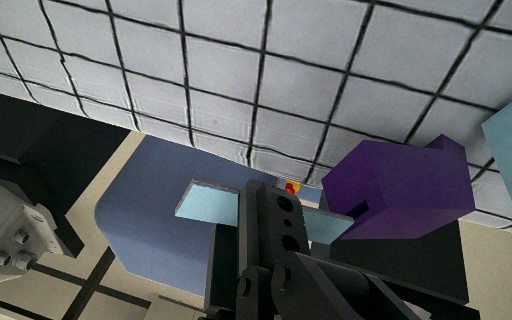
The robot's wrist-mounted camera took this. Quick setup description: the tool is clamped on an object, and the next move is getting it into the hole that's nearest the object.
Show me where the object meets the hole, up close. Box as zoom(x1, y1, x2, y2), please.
zoom(170, 90, 390, 310)
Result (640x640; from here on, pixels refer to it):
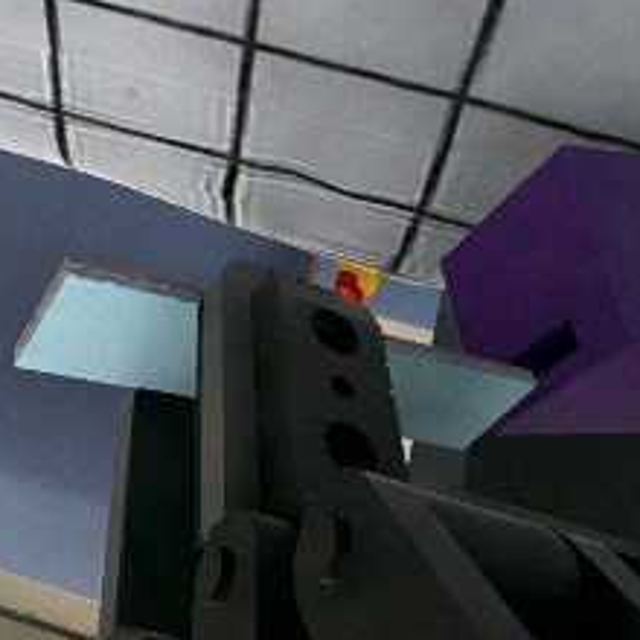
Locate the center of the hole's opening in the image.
(534, 360)
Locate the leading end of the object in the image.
(496, 411)
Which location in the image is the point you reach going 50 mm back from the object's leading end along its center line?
(221, 351)
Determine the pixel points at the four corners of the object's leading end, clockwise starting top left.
(457, 436), (531, 369), (538, 384), (462, 450)
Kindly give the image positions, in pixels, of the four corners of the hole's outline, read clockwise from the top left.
(493, 372), (569, 317), (580, 348), (502, 400)
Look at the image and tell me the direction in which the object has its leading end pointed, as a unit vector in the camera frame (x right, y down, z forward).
[0.87, 0.26, 0.43]
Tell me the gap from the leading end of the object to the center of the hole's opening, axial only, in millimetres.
9 mm
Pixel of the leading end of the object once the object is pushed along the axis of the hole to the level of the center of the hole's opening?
(540, 411)
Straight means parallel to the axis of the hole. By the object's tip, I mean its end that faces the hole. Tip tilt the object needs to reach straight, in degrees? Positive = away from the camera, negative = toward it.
-5.4°
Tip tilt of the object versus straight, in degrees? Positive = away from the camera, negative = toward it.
+5.4°
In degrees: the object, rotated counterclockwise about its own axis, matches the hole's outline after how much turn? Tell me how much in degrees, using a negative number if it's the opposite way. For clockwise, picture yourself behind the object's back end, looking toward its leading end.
-12.5
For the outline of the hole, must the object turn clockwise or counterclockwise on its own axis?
clockwise
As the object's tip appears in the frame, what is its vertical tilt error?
Tip tilted down
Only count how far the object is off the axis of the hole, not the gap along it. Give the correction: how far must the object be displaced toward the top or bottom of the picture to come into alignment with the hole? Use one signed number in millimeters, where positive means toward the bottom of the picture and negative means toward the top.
-8 mm
